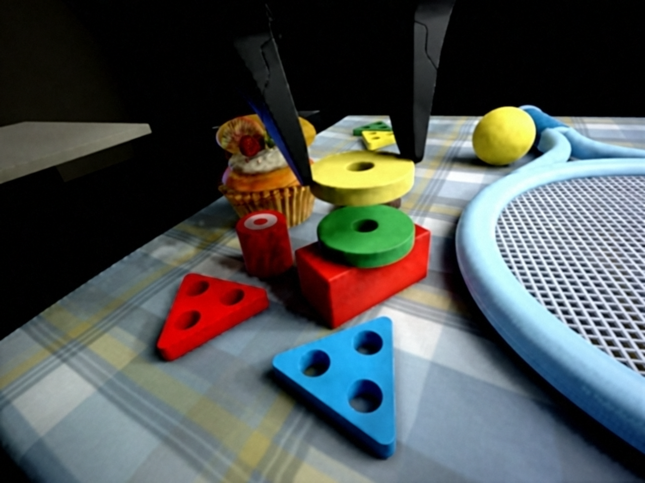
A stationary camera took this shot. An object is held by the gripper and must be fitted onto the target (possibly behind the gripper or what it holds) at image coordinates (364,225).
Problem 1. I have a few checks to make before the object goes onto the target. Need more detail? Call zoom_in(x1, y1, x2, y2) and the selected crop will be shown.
zoom_in(270, 140, 460, 330)
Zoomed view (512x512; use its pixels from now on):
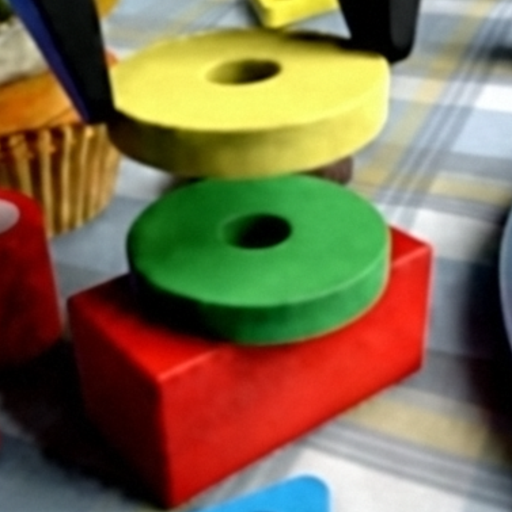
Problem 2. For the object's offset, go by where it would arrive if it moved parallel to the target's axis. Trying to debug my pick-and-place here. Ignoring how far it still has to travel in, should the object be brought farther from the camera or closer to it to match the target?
Closer
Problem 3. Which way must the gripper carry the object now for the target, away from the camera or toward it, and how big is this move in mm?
Toward the camera, 2.9 mm.
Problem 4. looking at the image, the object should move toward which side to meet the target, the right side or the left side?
the right side
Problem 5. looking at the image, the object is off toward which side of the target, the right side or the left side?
the left side
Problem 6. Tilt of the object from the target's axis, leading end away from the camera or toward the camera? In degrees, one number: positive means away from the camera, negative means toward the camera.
0
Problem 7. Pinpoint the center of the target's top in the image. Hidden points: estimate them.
(254, 229)
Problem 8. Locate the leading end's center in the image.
(242, 117)
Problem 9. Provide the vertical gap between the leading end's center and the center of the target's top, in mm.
19.0
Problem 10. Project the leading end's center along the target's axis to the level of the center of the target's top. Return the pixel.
(246, 221)
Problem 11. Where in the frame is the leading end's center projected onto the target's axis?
(251, 124)
